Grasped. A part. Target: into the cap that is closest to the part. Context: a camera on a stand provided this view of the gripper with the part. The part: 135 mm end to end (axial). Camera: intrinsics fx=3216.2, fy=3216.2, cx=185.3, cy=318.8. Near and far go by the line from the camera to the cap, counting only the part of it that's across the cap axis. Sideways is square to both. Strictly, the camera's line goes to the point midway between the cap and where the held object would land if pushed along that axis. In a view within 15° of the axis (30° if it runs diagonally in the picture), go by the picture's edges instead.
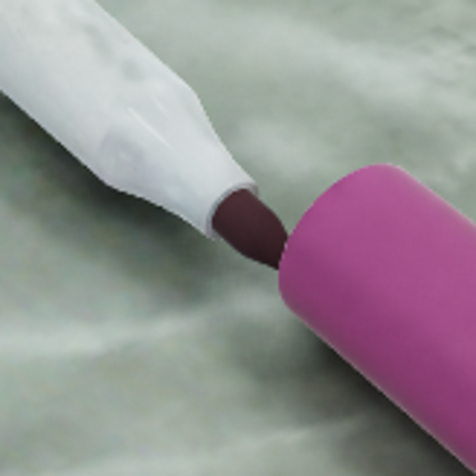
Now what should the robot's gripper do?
Shift the part 3.2 mm up in the image. Then slide it straight in.
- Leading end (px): (291, 264)
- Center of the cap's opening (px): (346, 239)
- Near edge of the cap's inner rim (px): (312, 211)
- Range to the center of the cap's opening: 19.2 cm
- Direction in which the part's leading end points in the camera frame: [0.61, 0.57, -0.54]
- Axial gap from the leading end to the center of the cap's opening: 0.9 mm
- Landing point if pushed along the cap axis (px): (301, 271)
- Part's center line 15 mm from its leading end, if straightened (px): (137, 134)
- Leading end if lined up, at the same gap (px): (336, 231)
